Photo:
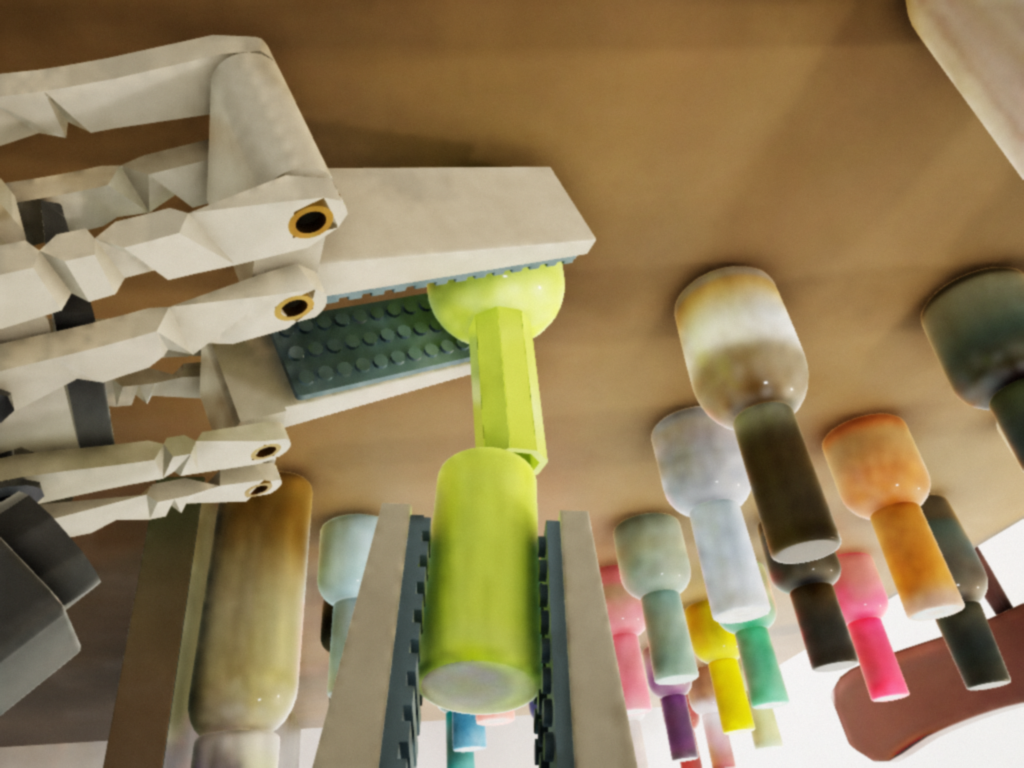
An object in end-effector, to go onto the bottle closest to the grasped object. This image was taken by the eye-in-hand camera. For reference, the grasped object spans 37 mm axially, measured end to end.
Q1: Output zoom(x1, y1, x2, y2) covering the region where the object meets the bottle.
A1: zoom(260, 298, 730, 768)
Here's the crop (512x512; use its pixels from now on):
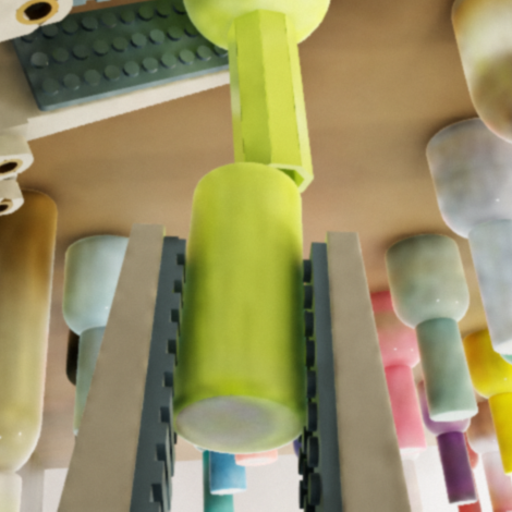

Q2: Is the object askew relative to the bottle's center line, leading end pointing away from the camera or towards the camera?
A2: Away

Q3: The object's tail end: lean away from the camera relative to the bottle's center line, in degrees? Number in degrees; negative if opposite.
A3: -13

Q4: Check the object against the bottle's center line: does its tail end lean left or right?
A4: Left

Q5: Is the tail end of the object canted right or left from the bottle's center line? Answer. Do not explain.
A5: Left

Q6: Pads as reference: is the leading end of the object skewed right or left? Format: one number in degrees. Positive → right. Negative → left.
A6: 0

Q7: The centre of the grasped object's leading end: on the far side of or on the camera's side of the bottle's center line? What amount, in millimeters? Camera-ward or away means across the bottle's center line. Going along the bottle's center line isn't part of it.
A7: Camera's side, 7.0 mm

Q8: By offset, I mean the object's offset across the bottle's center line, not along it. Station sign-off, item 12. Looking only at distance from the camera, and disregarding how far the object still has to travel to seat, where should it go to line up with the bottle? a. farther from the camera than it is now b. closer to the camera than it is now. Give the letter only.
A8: a

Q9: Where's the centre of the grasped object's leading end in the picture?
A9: (247, 196)

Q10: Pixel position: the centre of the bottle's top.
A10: (274, 182)

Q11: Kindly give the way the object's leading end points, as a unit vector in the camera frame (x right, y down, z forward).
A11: [0.01, -0.67, 0.74]

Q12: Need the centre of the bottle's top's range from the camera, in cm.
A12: 13.5 cm

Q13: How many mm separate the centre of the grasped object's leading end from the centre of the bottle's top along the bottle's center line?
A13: 5.8 mm

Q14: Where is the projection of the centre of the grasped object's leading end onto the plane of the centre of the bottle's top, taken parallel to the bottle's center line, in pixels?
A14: (244, 163)

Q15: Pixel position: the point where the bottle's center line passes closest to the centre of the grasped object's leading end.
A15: (277, 213)

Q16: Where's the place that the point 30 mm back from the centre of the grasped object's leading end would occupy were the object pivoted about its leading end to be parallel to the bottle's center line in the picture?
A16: (262, 394)
